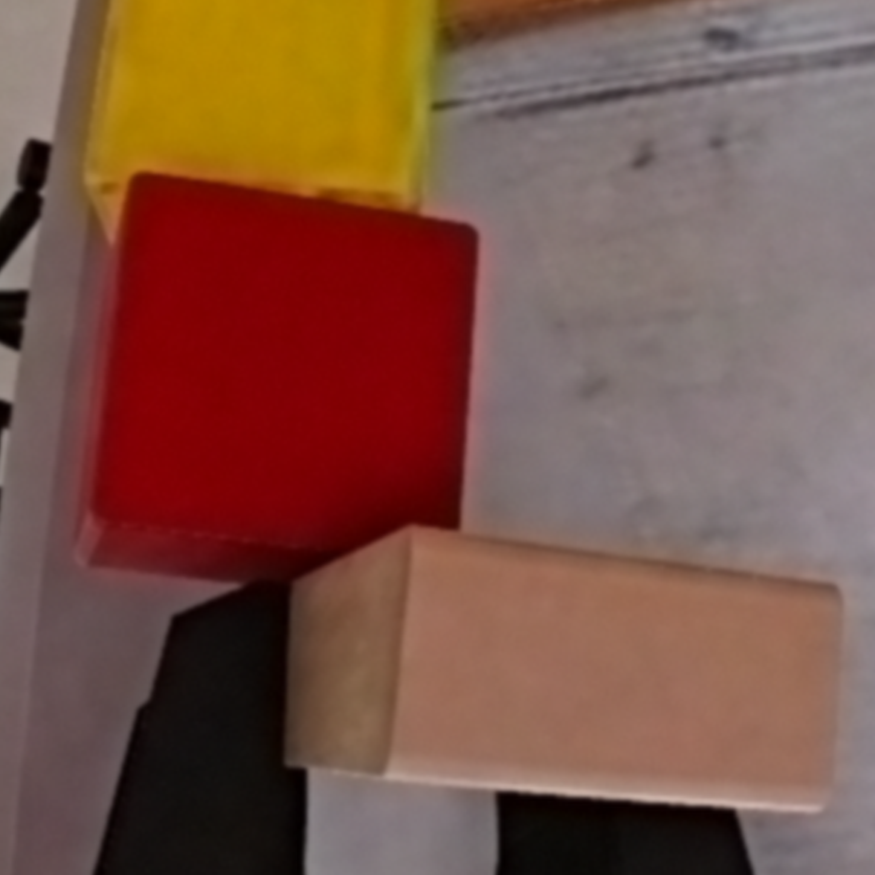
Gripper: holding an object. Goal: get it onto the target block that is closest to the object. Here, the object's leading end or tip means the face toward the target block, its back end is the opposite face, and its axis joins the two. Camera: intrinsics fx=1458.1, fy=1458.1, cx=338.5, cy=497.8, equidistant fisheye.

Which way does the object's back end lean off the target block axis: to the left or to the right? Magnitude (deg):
Left, 0.9°
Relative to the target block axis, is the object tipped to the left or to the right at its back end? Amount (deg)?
Left, 0.9°
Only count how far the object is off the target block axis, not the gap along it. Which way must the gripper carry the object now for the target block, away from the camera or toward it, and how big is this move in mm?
Toward the camera, 4 mm.
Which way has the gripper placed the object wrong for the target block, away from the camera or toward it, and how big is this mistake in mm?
Away from the camera, 4 mm.
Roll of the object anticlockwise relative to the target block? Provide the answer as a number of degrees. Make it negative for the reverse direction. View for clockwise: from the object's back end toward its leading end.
-0.2
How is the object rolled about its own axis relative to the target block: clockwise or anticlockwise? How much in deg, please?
Clockwise, 0.2°
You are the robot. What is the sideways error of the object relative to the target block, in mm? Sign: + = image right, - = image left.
+16 mm
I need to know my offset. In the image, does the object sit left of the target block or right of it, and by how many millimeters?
Right of it, 16 mm
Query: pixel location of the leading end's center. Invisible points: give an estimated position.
[426, 611]
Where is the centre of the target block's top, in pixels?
[247, 566]
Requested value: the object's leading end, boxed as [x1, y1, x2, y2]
[199, 520, 845, 653]
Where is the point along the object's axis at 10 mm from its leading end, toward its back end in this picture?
[415, 724]
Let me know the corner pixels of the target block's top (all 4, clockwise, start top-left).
[84, 521], [462, 567], [372, 600], [68, 564]
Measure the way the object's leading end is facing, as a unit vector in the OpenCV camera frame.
[0.10, -0.98, 0.18]
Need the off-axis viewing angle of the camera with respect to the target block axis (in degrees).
82.6°
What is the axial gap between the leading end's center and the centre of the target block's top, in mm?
2 mm
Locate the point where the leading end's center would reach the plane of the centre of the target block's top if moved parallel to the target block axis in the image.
[428, 587]
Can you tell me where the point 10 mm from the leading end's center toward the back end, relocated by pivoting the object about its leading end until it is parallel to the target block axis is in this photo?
[417, 724]
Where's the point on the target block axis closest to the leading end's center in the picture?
[244, 590]
